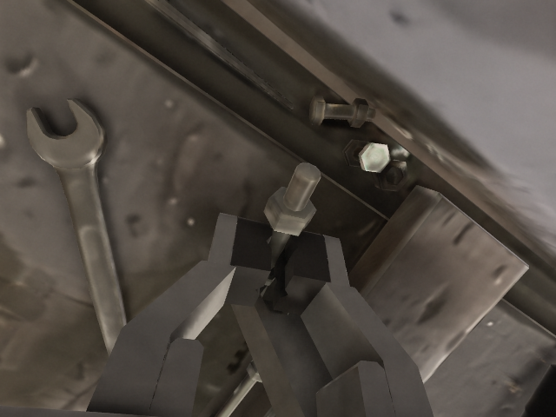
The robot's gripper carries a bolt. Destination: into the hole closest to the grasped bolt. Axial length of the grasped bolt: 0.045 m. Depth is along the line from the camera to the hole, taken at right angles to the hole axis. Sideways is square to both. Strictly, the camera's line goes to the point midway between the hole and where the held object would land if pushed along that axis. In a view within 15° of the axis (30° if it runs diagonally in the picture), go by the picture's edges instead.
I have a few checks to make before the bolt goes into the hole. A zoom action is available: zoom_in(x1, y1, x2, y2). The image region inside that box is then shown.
zoom_in(170, 150, 400, 380)
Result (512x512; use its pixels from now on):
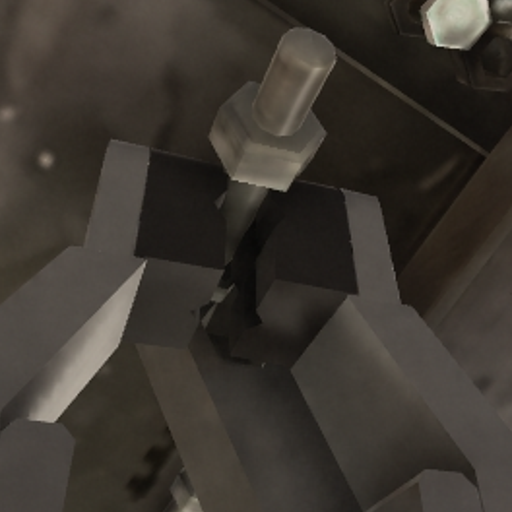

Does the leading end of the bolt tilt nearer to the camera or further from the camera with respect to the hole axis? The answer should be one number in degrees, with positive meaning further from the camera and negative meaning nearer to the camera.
3

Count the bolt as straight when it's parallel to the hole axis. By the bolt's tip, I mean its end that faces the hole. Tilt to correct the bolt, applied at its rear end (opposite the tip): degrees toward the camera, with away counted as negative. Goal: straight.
-3°

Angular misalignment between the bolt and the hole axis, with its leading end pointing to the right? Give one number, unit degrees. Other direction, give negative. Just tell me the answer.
-1

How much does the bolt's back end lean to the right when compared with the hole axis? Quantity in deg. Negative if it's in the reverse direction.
1

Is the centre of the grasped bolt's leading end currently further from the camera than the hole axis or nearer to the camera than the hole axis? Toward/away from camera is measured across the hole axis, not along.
further

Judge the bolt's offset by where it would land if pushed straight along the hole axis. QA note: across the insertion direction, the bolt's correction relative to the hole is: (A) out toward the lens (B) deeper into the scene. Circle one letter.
A
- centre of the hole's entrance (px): (243, 328)
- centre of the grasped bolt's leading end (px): (201, 267)
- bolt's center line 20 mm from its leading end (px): (240, 189)
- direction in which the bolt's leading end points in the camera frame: [-0.29, 0.65, 0.71]
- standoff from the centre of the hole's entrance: 7 mm
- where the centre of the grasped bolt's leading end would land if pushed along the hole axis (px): (190, 291)
